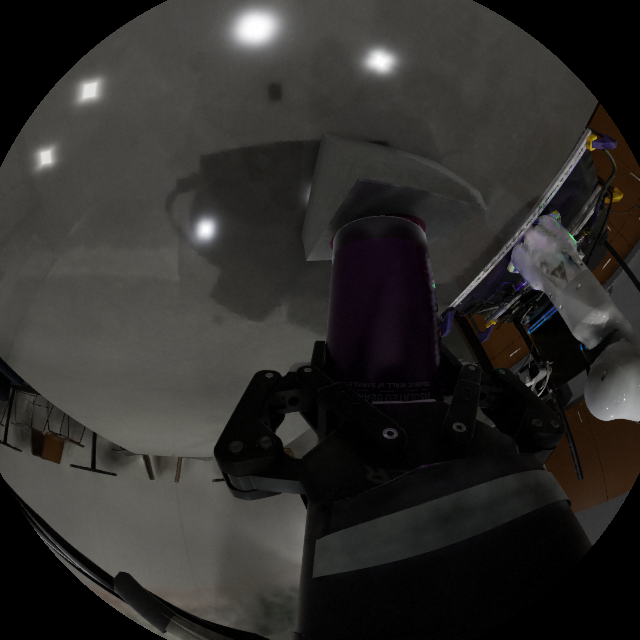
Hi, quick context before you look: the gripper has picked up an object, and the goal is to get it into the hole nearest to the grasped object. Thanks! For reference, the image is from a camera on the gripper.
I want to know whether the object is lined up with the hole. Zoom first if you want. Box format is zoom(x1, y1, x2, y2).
zoom(210, 180, 560, 530)
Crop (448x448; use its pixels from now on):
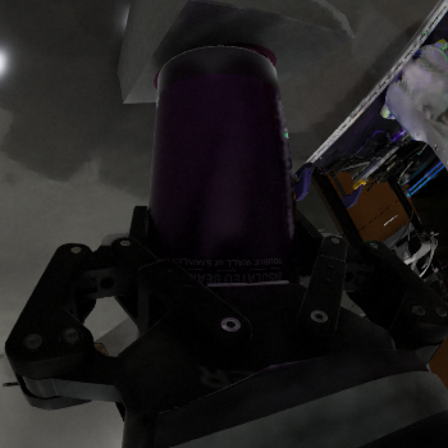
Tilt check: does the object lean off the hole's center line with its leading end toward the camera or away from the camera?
away
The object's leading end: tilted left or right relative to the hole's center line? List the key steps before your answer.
Leading end at (217, 77)
50 mm back along its center line: (221, 163)
If it were straight, that would be at (236, 164)
The difference has a component of 14.1 px left
At about 1.89 px/mm, that's 14.1 / 1.89 = 7.5 mm
Its rear end leans asin(7.5 / 50) = 9° that way, so its leading end points right
Answer: right
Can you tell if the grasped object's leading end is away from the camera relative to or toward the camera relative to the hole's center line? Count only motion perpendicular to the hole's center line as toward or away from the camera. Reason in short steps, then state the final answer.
Leading end at (217, 77), hole at (215, 74)
Gap along the axis ≈ 10.5 mm
Pushed straight in, it lands at (213, 61)
Its miss has a component of 13.5 px toward the camera
Scale that way ≈ 0.67 px/mm
Offset = 13.5 / 0.67 = 20.1 mm
Answer: toward
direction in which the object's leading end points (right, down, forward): [0.04, -0.98, 0.19]
